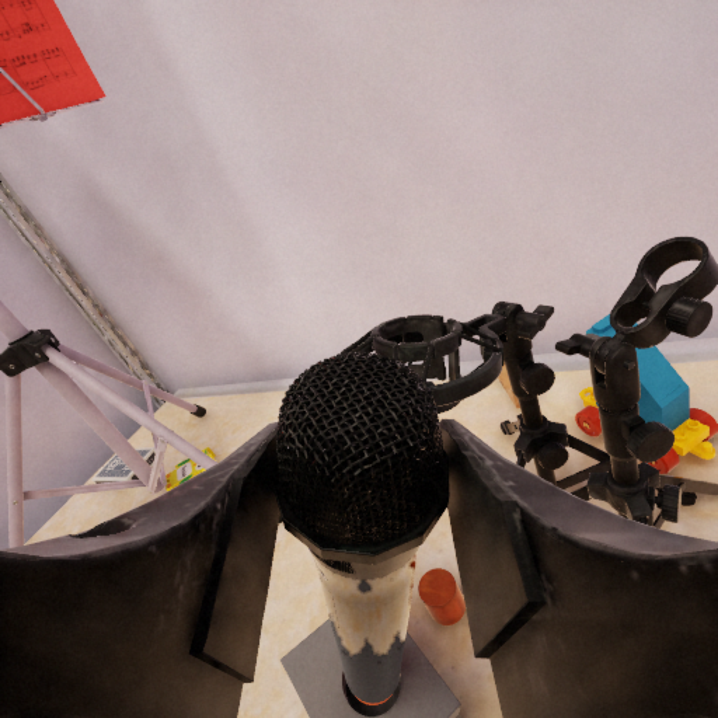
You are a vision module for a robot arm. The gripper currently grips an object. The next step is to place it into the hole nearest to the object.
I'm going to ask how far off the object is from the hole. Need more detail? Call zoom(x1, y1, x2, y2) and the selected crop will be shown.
zoom(310, 568, 460, 718)
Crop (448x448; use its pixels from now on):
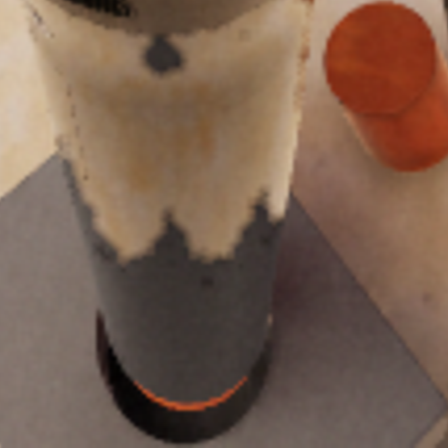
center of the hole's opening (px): [183, 331]
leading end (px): [187, 314]
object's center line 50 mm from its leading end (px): [182, 236]
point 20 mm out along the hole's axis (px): [175, 305]
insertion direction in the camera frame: [0.10, 0.74, 0.66]
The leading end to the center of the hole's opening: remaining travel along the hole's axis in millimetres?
Hard to tell when looking along the axis: roughly 6 to 41 mm. A side view would settle it.
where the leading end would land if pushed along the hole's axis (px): [192, 330]
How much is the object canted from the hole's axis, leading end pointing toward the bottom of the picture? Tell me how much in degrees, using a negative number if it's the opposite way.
+0.5
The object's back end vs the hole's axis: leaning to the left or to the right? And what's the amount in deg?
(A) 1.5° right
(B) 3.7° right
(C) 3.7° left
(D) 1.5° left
B
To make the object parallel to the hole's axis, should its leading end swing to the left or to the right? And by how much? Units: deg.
right, 3.7°
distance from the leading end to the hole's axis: 2 mm
